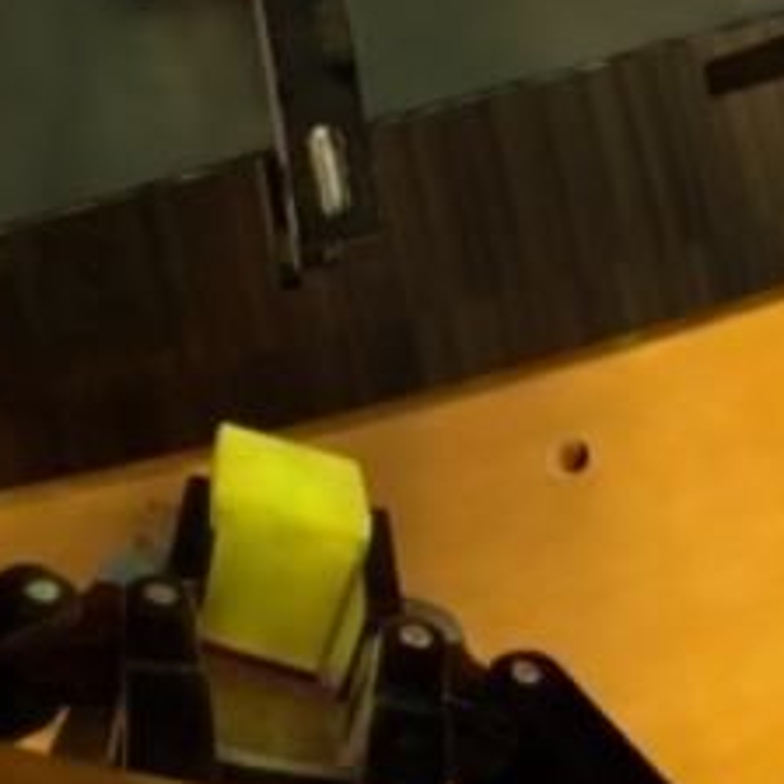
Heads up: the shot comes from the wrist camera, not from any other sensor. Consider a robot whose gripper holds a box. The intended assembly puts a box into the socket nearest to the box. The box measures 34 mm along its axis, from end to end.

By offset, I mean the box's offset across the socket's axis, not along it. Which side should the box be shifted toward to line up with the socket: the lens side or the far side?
the far side
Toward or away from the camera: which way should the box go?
Away from the camera
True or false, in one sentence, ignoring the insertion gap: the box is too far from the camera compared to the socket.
False, it is not too far from the camera.
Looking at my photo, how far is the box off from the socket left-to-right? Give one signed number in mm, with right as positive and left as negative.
-3.5 mm
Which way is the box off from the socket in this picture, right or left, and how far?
Left, 3.5 mm
